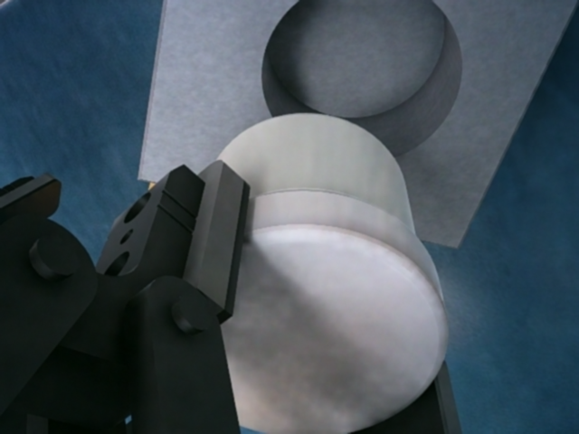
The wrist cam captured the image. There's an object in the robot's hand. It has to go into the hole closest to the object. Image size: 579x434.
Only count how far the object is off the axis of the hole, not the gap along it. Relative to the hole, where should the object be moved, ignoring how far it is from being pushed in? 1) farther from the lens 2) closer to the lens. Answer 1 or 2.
2
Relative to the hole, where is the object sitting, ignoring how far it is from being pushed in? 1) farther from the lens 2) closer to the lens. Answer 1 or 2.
1
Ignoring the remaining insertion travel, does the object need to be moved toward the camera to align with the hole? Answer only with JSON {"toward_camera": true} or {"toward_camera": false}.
{"toward_camera": true}
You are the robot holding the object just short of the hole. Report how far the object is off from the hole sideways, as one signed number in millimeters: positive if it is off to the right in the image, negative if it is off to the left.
-15.8 mm
